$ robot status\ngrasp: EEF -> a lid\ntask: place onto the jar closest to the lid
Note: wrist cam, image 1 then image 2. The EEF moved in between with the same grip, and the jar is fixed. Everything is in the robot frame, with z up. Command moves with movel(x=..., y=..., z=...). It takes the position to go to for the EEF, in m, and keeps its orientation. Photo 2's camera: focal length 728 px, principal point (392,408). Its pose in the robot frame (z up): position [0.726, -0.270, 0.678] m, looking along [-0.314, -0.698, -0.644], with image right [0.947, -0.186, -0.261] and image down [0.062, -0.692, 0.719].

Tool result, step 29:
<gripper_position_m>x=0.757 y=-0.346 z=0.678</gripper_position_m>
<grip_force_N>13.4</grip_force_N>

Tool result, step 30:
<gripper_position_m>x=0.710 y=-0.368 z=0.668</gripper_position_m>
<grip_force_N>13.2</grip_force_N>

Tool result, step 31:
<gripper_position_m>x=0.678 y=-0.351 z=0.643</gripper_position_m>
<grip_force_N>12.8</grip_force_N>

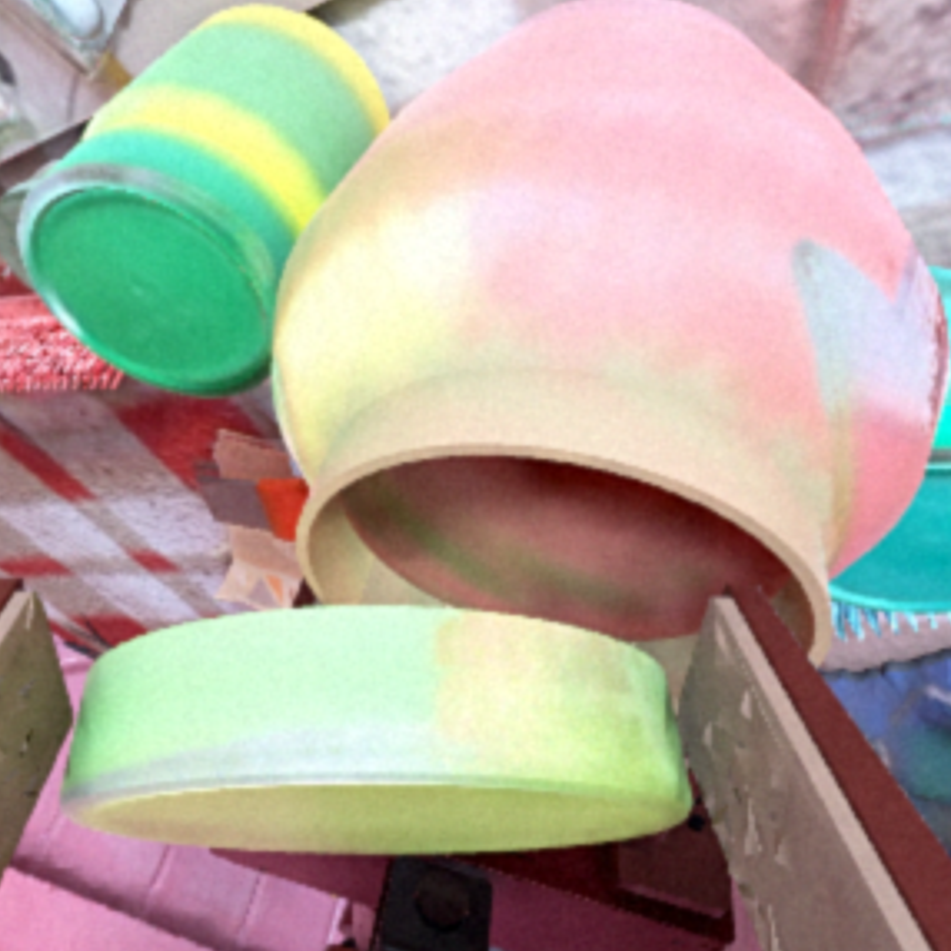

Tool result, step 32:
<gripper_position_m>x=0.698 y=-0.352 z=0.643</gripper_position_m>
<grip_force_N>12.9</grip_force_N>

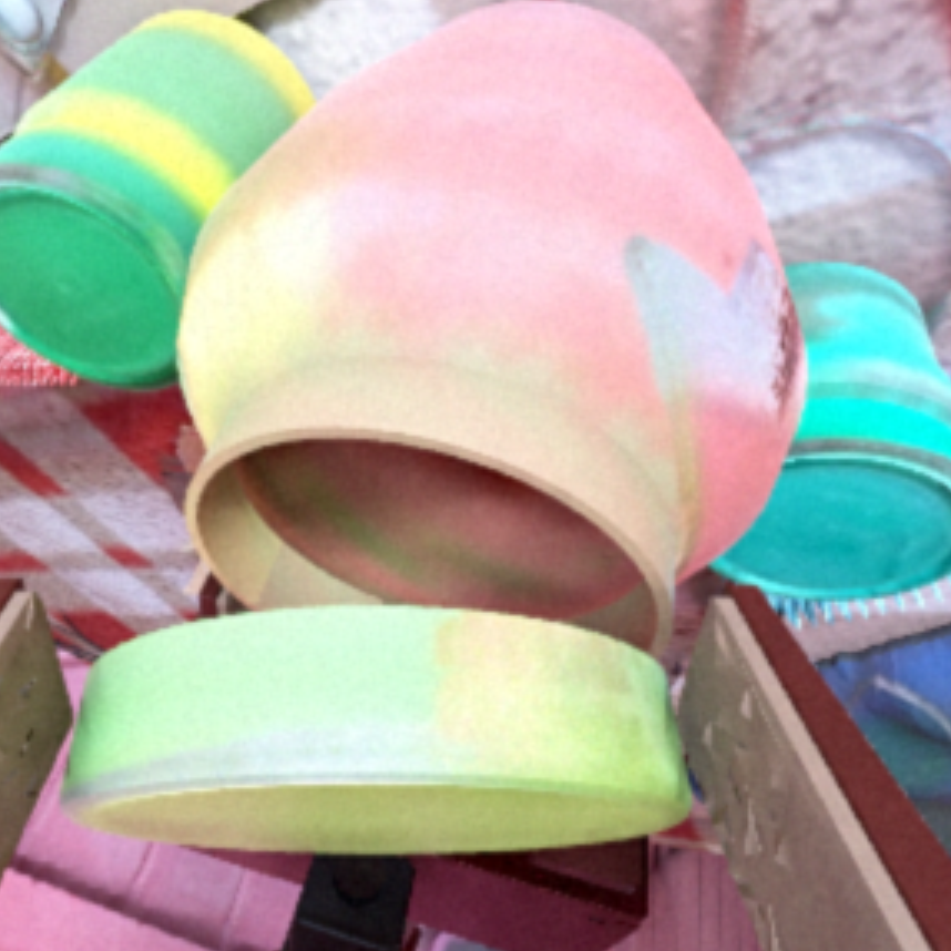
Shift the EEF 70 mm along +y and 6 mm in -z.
movel(x=0.698, y=-0.282, z=0.637)

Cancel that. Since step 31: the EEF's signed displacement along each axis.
x=0.020 y=-0.001 z=0.000
